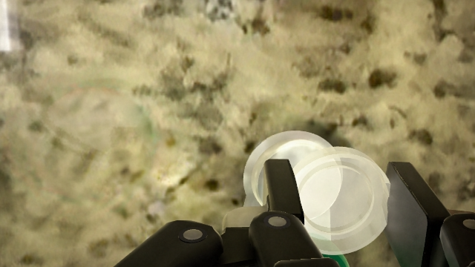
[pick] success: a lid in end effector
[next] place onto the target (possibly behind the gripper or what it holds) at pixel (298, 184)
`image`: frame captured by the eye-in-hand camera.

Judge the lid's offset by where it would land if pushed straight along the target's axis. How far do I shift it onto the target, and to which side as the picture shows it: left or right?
9 mm to the left

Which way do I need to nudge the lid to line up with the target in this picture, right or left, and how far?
Left, 9 mm

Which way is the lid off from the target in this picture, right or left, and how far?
Right, 9 mm

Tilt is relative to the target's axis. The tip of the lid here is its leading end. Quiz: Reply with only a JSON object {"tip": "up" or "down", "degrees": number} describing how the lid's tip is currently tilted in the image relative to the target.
{"tip": "up", "degrees": 9}

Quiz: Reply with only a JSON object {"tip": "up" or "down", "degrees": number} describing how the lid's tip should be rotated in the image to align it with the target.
{"tip": "down", "degrees": 9}

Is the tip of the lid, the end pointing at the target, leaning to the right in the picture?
Yes

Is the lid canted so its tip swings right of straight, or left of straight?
Right

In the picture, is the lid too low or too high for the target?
It's too low in the picture.

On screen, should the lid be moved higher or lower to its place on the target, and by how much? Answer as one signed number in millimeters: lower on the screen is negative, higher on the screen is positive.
+2 mm
